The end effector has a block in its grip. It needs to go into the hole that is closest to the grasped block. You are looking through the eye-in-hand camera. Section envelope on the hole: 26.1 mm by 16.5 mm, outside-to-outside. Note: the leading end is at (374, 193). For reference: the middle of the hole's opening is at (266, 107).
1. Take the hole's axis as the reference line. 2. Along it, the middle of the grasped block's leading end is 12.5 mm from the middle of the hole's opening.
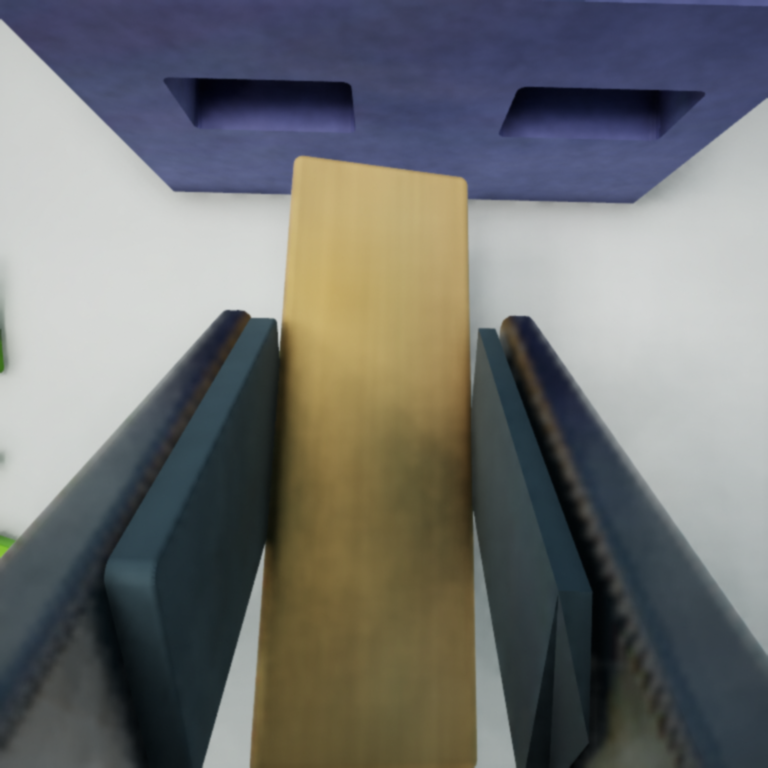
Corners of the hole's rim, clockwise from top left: (160, 77), (350, 82), (356, 133), (196, 128)
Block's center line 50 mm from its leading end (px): (364, 535)
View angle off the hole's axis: 65.5 degrees
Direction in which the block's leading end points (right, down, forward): [0.02, -0.96, 0.28]
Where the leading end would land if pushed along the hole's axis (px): (377, 110)
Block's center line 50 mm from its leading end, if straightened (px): (365, 528)
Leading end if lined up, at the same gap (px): (264, 190)
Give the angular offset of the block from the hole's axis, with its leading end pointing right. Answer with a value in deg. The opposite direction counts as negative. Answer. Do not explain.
1.5
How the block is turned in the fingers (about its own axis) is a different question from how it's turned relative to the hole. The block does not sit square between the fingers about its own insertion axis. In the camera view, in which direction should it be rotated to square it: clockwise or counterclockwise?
Counterclockwise
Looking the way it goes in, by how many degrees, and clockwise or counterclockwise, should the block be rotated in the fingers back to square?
It should be rotated 11.1° counterclockwise back to square.
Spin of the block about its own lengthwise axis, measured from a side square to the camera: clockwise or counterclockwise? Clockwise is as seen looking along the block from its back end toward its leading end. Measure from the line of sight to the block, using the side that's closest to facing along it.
Clockwise
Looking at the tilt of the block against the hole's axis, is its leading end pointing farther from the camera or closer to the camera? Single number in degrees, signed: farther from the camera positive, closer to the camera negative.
14.8
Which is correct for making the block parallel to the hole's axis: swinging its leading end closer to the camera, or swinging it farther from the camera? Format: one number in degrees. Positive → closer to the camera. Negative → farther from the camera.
14.8
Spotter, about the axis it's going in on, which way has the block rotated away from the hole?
Clockwise
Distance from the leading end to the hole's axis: 16.6 mm
